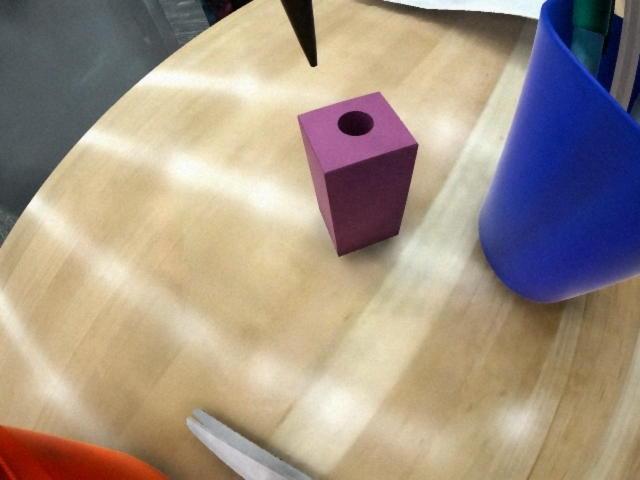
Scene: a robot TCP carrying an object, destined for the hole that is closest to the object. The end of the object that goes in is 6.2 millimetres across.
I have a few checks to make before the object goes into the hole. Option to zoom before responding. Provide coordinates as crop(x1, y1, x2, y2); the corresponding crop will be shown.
crop(150, 0, 450, 300)
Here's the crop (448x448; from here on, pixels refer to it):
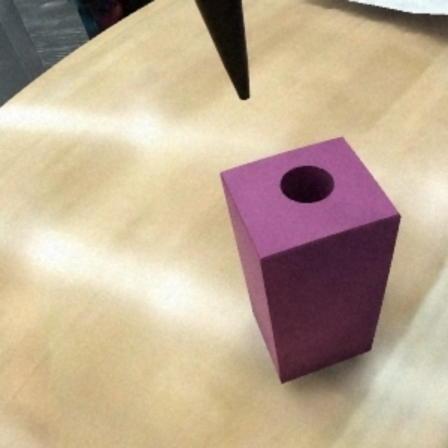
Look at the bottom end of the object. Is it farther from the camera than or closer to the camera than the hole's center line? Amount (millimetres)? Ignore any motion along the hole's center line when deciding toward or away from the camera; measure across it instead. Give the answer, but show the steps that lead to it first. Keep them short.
Bottom at (244, 96), hole at (307, 183)
Gap along the axis ≈ 25.5 mm
Pushed straight in, it lands at (262, 211)
Its miss has a component of 23.7 px closer to the camera
Scale that way ≈ 3.77 px/mm
Offset = 23.7 / 3.77 = 6.3 mm
So: closer, 6.3 mm
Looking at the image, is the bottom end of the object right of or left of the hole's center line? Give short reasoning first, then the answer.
Bottom at (244, 96), hole at (307, 183)
Gap along the axis ≈ 25.5 mm
Pushed straight in, it lands at (262, 211)
Its miss has a component of 46.7 px left
Scale that way ≈ 5.34 px/mm
Offset = 46.7 / 5.34 = 8.7 mm
So: left
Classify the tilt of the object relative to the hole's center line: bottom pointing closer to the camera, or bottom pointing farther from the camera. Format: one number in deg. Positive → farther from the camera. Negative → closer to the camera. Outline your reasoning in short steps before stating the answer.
If it were straight, the object would be seen about 57° from end-on
It's seen about 52° from end-on
Its rear end leans 57 - 52 = 5° closer to the camera, so its bottom points farther from the camera
So: 5
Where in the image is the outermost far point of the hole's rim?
(304, 165)
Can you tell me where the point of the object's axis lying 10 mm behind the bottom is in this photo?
(230, 42)
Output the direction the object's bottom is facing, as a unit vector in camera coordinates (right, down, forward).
[0.17, 0.32, 0.93]
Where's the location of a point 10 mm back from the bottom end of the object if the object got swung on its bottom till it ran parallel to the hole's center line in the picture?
(234, 37)
